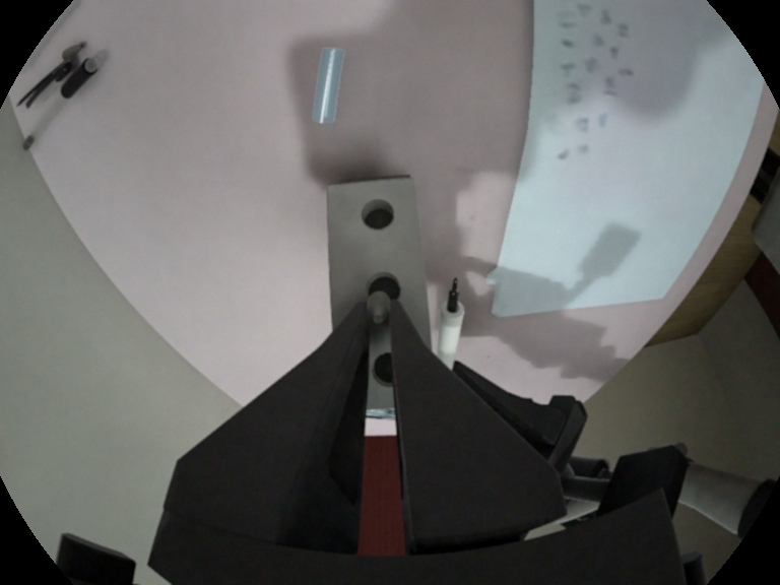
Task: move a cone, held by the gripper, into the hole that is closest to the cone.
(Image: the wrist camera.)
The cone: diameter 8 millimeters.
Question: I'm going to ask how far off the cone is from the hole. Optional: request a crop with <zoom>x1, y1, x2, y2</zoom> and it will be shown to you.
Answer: <zoom>330, 250, 440, 360</zoom>
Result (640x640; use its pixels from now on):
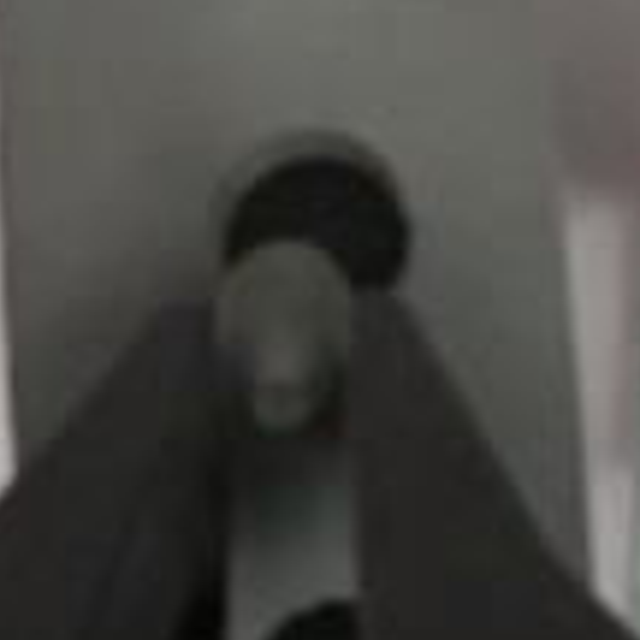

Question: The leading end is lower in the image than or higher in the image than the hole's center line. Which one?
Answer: lower

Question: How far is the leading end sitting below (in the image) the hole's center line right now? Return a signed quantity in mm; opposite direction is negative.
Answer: 4.8

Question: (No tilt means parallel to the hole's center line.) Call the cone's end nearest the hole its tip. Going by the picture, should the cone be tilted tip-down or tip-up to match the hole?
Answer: tip-down

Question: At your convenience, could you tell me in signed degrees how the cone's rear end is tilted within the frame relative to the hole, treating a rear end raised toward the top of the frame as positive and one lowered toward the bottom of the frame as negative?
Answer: -25°

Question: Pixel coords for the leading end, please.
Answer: [286, 302]

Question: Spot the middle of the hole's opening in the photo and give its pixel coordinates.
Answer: [309, 229]

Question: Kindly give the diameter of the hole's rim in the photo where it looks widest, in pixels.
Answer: 207

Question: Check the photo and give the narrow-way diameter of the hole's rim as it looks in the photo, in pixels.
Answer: 201

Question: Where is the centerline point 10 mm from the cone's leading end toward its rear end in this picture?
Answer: [281, 361]

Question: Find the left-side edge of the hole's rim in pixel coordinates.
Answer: [206, 229]

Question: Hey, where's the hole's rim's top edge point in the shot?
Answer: [310, 127]

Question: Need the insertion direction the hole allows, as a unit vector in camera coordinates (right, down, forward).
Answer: [0.03, 0.13, 0.99]

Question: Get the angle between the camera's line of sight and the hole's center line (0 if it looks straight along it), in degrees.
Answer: 9

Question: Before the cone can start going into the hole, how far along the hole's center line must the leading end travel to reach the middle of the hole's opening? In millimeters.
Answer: Hard to tell from nearly end-on: probably 0 to 4 mm. A look from the side would help.

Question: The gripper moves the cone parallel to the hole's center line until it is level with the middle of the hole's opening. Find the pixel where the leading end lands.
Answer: [288, 305]

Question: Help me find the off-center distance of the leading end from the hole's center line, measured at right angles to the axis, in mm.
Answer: 5.0
